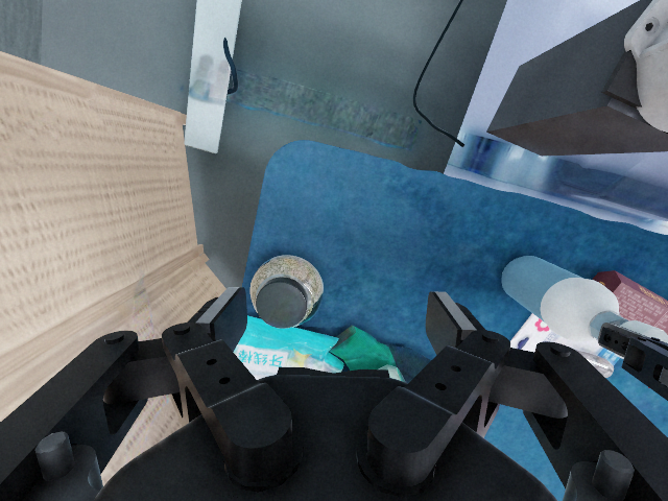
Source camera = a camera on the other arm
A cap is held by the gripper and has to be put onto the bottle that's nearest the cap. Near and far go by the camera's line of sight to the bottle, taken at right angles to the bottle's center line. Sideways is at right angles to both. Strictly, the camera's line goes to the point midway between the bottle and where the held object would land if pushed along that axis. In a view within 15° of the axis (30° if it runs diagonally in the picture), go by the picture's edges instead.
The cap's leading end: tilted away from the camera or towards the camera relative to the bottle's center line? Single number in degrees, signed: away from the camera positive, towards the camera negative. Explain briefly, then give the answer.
If it were straight, the cap would be seen about 50° from end-on
It's seen about 51° from end-on
Its tail end leans 51 - 50 = 1° away from the camera, so its leading end points towards the camera
Answer: -1
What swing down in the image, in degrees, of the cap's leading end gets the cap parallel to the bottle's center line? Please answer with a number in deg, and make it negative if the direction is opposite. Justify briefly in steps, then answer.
Leading end at (630, 339)
10 mm back along its center line: (642, 345)
If it were straight, that would be at (640, 346)
The difference has a component of 1.7 px up in the image
At about 1.24 px/mm, that's 1.7 / 1.24 = 1.4 mm
Its tail end leans asin(1.4 / 10) = 8° that way, so its leading end points down in the image
Answer: -8
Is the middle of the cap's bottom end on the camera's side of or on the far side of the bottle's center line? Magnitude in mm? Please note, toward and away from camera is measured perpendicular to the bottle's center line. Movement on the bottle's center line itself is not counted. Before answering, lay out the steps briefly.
Leading end at (630, 339), bottle at (617, 333)
Gap along the axis ≈ 10.4 mm
Pushed straight on, it lands at (620, 333)
Its miss has a component of 2.1 px away from the camera
Scale that way ≈ 0.97 px/mm
Offset = 2.1 / 0.97 = 2.2 mm
Answer: far side, 2.2 mm
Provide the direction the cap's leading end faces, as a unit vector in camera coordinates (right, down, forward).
[-0.06, -0.16, 0.98]
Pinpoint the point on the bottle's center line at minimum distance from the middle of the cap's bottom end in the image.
(627, 339)
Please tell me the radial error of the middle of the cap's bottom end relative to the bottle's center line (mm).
2.4 mm
